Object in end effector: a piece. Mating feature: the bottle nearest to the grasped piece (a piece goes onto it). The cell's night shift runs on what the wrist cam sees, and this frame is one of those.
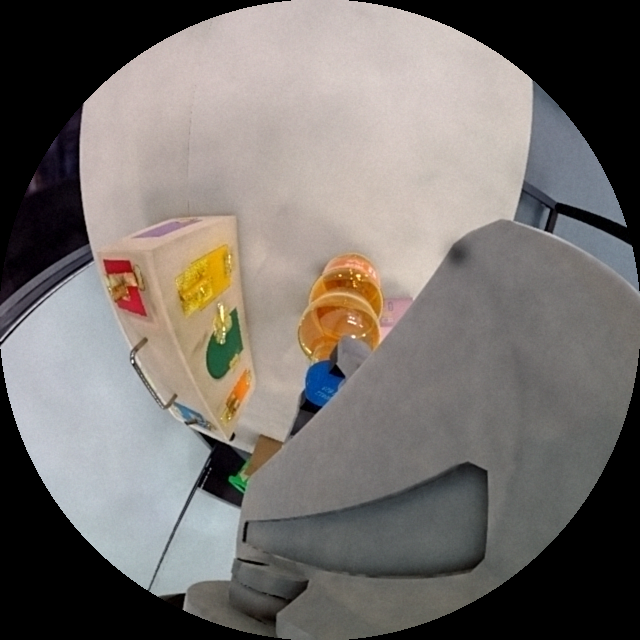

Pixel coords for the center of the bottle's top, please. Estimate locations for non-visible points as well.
[330, 369]

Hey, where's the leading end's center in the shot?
[329, 375]

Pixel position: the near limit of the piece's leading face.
[333, 358]

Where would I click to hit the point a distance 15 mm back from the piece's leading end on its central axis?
[330, 396]

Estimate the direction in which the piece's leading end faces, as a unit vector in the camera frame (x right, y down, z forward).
[-0.01, -0.57, 0.82]

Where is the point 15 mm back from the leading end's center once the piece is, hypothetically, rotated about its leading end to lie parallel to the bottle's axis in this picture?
[324, 395]

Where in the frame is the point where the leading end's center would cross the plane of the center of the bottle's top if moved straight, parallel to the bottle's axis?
[330, 370]

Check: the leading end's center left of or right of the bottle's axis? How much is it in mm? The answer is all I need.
right, 0.4 mm

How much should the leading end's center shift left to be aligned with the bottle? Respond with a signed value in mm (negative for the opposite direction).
0.4

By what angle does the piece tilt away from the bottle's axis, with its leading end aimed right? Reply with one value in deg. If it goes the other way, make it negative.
-13
